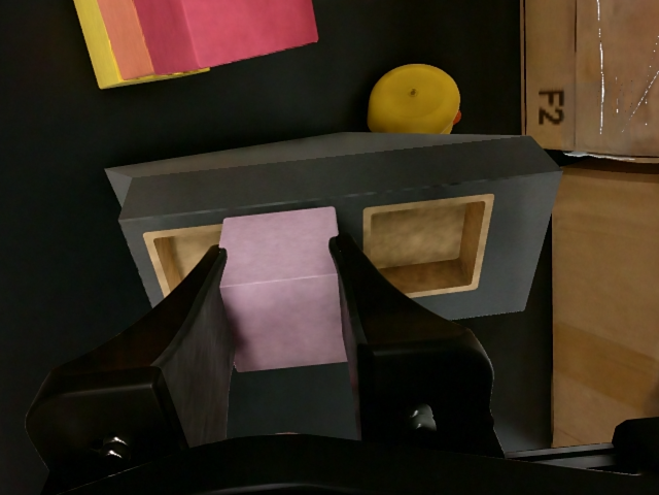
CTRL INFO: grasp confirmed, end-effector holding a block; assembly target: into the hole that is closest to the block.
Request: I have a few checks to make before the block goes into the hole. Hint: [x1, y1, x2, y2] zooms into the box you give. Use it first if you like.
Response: [60, 0, 470, 410]
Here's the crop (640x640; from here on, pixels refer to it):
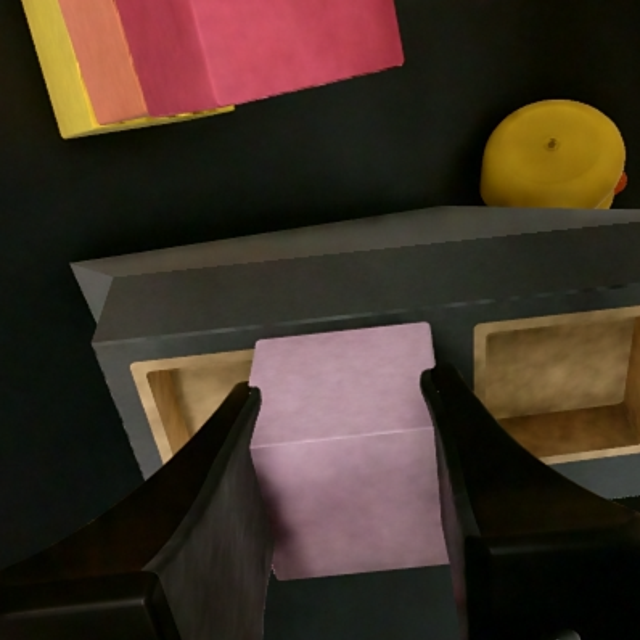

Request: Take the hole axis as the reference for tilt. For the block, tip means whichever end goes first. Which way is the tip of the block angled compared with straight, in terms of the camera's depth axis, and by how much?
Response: Away from the camera, 2°

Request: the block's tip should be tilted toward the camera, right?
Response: yes

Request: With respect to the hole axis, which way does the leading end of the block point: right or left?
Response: right

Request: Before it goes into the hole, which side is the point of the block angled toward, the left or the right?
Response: It's angled toward the right.

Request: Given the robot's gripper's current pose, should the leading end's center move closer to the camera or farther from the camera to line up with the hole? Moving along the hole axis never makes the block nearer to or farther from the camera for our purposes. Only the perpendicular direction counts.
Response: farther

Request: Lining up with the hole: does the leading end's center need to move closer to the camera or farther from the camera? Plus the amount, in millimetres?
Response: 10.8 mm farther

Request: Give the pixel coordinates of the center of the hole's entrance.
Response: (256, 430)

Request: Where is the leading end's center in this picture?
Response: (353, 397)

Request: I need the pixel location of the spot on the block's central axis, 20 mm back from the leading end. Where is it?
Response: (353, 461)

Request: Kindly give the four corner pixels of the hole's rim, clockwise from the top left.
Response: (143, 371), (334, 350), (354, 480), (188, 501)

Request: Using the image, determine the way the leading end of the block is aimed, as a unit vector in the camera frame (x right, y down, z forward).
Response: [-0.07, -0.60, 0.80]

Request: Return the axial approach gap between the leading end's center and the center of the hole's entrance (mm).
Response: 2.1

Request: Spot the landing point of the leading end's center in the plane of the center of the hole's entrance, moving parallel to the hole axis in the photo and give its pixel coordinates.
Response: (353, 391)

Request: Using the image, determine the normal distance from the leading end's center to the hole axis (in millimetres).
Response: 23.4
